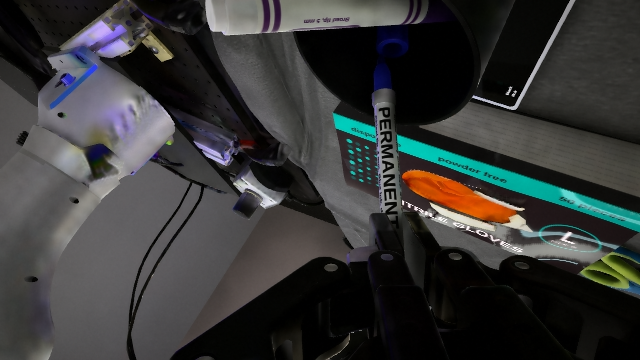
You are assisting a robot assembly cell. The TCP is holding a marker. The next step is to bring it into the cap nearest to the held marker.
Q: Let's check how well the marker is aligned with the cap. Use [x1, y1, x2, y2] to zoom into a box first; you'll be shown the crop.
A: [320, 30, 420, 130]
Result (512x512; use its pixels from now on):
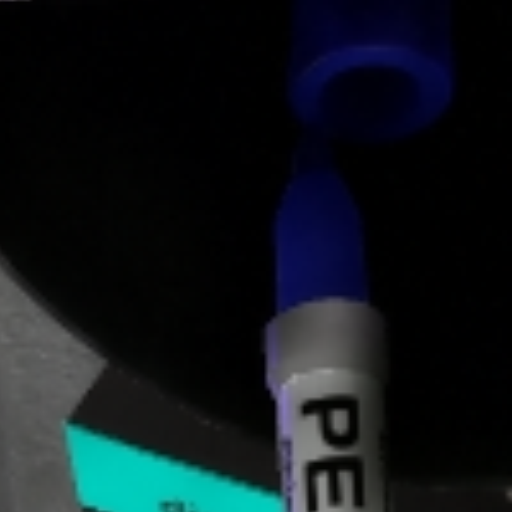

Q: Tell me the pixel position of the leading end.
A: (310, 127)

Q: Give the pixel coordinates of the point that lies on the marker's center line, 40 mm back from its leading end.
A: (336, 492)

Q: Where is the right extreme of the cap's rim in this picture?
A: (419, 95)

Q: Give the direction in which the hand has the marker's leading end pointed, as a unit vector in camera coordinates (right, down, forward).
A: [-0.01, -0.95, 0.31]

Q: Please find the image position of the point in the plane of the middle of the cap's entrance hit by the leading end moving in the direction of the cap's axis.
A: (311, 112)

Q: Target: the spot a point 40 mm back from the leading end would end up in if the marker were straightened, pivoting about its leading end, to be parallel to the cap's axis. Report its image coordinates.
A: (303, 494)

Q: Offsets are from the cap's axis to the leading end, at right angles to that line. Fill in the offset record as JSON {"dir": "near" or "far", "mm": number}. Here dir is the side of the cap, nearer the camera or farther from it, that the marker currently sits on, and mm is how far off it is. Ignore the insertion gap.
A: {"dir": "far", "mm": 2}

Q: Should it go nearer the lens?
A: Yes

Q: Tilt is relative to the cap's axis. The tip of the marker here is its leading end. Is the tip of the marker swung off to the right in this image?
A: No.
